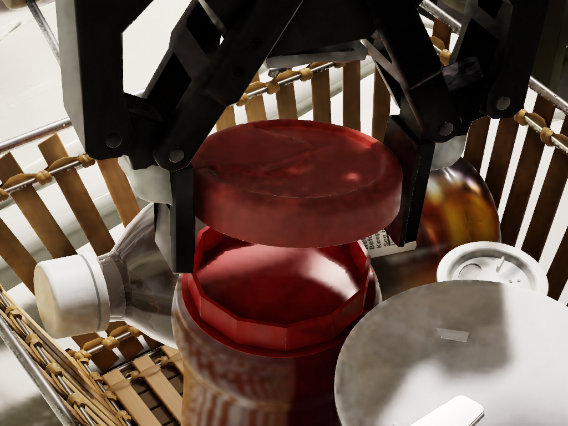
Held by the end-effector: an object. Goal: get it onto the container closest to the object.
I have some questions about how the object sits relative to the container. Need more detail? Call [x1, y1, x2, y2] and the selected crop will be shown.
[140, 106, 460, 426]
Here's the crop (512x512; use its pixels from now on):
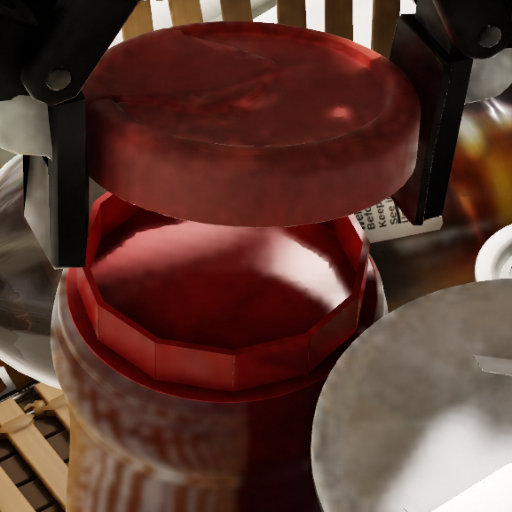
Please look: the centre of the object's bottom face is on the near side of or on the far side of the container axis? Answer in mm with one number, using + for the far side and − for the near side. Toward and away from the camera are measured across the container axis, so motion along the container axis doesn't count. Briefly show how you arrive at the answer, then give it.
Leading end at (245, 147), container at (223, 246)
Gap along the axis ≈ 26.8 mm
Pushed straight on, it lands at (241, 248)
Its miss has a component of 0.7 px to the near side
Scale that way ≈ 3.5 px/mm
Offset = 0.7 / 3.5 = 0.2 mm
So: -0.2
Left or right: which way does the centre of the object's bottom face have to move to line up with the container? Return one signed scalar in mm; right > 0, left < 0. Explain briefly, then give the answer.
Leading end at (245, 147), container at (223, 246)
Gap along the axis ≈ 26.8 mm
Pushed straight on, it lands at (241, 248)
Its miss has a component of 17.8 px right
Scale that way ≈ 5.01 px/mm
Offset = 17.8 / 5.01 = 3.6 mm
So: -3.6
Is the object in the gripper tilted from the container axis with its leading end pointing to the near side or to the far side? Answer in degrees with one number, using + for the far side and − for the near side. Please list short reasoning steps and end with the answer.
Leading end at (245, 147)
10 mm back along its center line: (247, 100)
If it were straight, that would be at (247, 107)
The difference has a component of 9.2 px to the far side
At about 3.44 px/mm, that's 9.2 / 3.44 = 2.7 mm
Its top leans asin(2.7 / 10) = 16° that way, so its leading end points to the near side
So: -16
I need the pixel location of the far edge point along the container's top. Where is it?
(227, 150)
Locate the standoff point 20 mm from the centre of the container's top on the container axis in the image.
(226, 172)
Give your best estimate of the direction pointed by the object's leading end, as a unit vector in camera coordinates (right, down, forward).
[-0.03, 0.89, 0.45]
